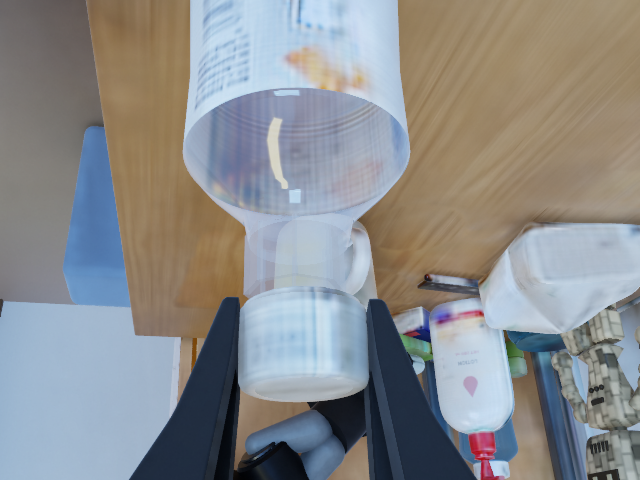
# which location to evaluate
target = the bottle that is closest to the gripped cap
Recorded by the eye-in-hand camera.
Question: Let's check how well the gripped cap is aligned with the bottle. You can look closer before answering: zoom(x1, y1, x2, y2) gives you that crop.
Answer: zoom(220, 240, 410, 430)
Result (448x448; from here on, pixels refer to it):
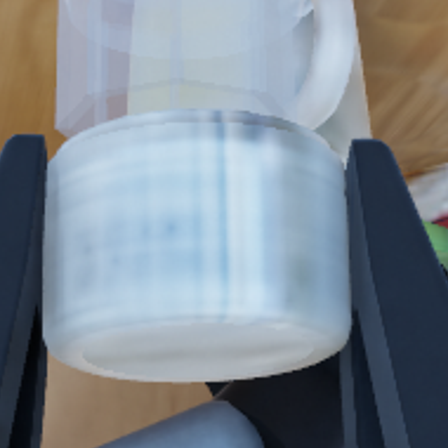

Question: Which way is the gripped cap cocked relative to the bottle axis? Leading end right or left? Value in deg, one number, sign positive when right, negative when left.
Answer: 0

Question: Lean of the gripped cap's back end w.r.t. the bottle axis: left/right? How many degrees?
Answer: 0°

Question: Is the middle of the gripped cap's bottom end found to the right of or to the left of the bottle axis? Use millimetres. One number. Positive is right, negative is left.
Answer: 1.7

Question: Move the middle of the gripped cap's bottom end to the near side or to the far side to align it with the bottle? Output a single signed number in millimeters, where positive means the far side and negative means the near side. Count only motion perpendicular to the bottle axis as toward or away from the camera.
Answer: 1.8

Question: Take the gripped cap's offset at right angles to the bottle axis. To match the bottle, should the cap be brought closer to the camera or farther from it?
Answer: Farther
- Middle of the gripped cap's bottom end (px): (193, 156)
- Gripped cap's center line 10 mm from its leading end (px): (196, 255)
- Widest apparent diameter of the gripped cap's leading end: 276 px
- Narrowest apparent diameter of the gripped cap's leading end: 96 px
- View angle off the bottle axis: 68°
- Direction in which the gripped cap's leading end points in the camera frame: [-0.03, -0.90, 0.44]
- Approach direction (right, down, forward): [-0.03, -0.89, 0.45]
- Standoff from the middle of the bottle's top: 3.8 mm
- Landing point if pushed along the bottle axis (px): (193, 119)
